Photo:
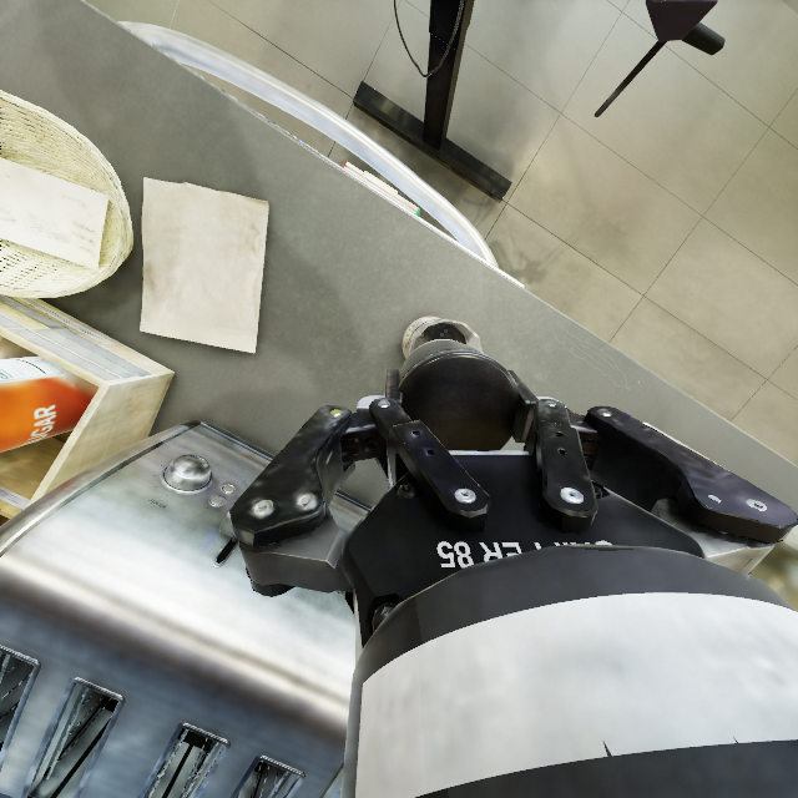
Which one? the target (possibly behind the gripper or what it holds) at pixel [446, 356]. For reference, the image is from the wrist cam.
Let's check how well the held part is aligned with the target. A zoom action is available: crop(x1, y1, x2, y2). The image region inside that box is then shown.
crop(320, 280, 520, 480)
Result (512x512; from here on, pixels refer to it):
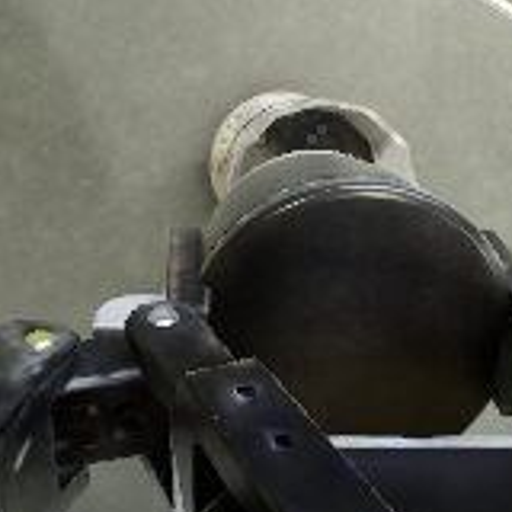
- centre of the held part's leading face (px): x=309, y=255
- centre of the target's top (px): x=322, y=196
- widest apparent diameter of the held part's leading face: 214 px
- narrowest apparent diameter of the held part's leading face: 198 px
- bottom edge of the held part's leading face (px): x=303, y=351
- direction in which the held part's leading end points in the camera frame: [-0.01, -0.38, 0.93]
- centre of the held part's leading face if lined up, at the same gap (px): x=334, y=204
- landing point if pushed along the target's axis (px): x=300, y=241
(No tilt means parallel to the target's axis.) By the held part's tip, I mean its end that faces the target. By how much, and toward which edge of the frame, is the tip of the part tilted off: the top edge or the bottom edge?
9° toward the top edge
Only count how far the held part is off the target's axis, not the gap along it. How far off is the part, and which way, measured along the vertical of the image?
12 mm toward the bottom
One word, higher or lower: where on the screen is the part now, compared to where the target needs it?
lower
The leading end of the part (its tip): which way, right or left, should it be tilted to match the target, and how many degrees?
Right, 2°
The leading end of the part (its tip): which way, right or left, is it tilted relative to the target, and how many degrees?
Left, 2°
